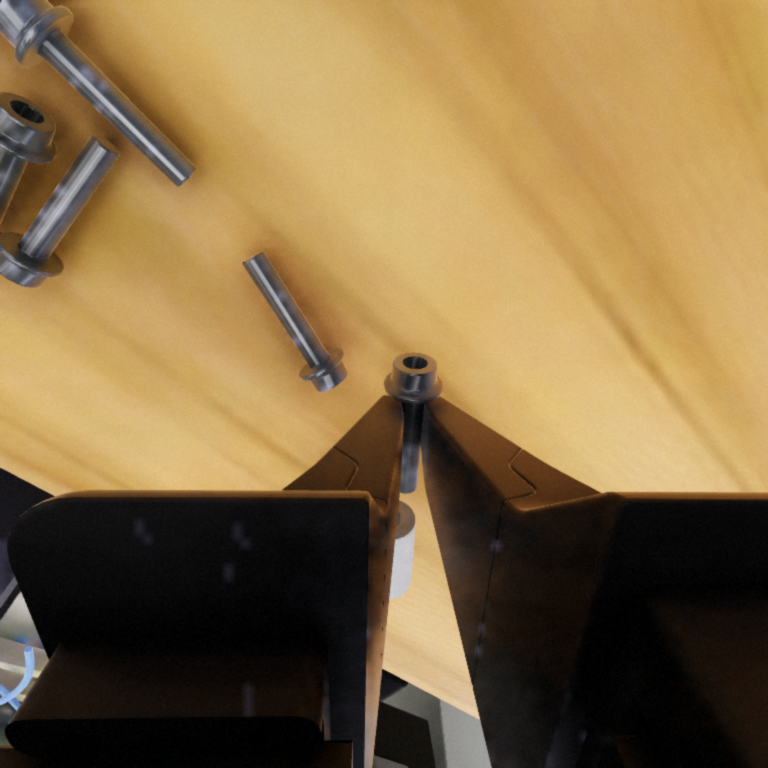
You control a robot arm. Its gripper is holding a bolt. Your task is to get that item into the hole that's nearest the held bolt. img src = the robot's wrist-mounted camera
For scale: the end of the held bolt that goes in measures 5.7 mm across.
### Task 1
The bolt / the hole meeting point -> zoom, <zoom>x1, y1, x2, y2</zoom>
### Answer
<zoom>300, 370, 490, 560</zoom>
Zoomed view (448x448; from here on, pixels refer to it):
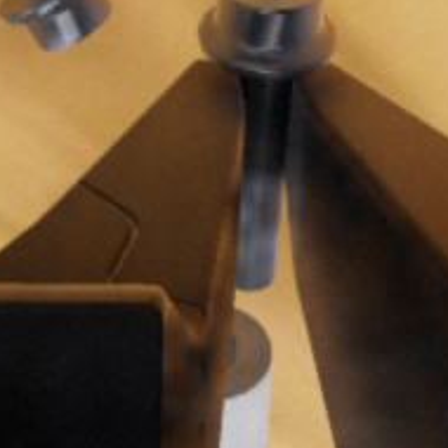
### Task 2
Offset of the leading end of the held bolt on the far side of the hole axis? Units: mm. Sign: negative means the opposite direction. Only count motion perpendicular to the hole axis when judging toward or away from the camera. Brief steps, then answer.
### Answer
Leading end at [248, 274], hole at [208, 349]
Gap along the axis ≈ 10.1 mm
Pushed straight in, it lands at [245, 339]
Its miss has a component of 12.4 px further from the camera
Scale that way ≈ 6.89 px/mm
Offset = 12.4 / 6.89 = 1.8 mm
Answer: 1.8
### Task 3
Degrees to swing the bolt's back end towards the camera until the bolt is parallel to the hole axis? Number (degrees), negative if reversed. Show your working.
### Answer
If it were straight, the bolt would be seen about 45° from end-on
It's seen about 45° from end-on
Its back end leans 45 - 45 = 0°
Answer: 0
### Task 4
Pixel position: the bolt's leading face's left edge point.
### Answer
[222, 272]
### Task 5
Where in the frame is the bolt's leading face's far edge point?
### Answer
[249, 255]
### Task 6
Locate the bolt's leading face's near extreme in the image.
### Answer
[248, 294]
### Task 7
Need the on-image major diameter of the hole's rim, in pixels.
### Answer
62 px
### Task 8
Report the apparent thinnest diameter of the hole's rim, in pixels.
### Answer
48 px
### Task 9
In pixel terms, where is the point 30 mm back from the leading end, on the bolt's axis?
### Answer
[267, 41]
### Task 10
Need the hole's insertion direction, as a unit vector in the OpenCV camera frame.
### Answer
[-0.02, 0.84, 0.54]
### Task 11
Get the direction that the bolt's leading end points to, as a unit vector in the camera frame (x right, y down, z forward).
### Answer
[-0.03, 0.84, 0.54]
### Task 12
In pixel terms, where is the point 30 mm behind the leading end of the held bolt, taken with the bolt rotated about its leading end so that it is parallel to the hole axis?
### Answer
[262, 40]
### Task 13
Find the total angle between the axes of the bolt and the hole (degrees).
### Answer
1°
